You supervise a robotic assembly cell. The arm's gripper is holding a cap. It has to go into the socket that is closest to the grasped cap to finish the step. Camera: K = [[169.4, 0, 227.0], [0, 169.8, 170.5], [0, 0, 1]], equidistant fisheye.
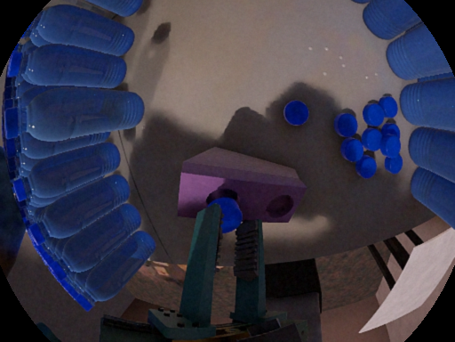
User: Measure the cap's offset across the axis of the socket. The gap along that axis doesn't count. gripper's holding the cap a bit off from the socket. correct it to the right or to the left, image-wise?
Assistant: to the right
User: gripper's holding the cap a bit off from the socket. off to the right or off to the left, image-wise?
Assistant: to the left
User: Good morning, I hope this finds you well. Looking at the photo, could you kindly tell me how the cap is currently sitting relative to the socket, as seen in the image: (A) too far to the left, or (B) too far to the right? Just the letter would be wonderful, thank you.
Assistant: A
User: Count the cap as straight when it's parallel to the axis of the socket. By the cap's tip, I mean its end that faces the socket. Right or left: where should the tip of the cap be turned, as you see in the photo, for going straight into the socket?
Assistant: right
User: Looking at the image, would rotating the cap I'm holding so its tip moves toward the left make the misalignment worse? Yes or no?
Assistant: Yes
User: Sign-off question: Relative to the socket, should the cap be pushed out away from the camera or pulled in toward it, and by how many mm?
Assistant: In toward the camera, 4 mm
